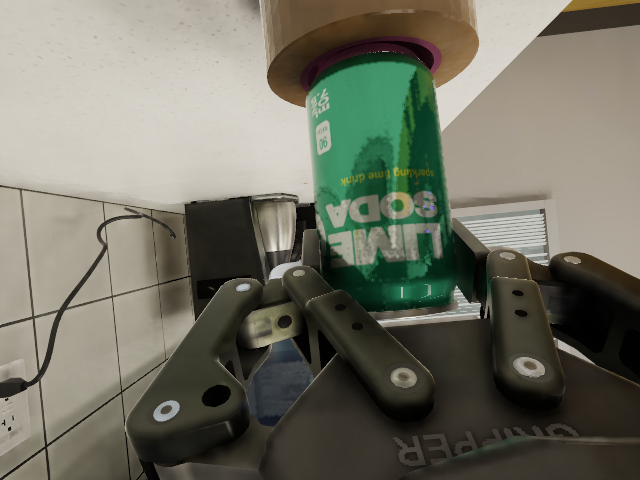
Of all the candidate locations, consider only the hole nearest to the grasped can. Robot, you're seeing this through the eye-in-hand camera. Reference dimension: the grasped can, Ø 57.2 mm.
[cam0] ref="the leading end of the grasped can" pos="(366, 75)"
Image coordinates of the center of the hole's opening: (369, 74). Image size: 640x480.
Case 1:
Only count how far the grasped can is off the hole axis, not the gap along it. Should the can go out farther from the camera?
Yes
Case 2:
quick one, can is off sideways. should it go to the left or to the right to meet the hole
to the right
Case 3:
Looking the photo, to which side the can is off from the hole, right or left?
Left
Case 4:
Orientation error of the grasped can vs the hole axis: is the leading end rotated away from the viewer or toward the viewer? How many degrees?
6° away
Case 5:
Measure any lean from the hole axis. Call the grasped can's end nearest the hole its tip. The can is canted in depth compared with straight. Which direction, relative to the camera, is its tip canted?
Away from the camera
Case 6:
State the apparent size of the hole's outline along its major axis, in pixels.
128
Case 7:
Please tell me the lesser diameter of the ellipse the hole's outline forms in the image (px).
54
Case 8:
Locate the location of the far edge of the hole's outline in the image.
(371, 97)
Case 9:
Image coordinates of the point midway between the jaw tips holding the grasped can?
(378, 238)
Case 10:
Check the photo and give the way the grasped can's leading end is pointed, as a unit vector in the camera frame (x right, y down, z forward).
[-0.09, -0.99, 0.10]
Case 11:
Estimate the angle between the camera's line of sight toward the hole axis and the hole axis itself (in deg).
67
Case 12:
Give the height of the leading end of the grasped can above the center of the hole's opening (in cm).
0.2
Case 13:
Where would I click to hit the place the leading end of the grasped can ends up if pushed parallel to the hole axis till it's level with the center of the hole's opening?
(365, 70)
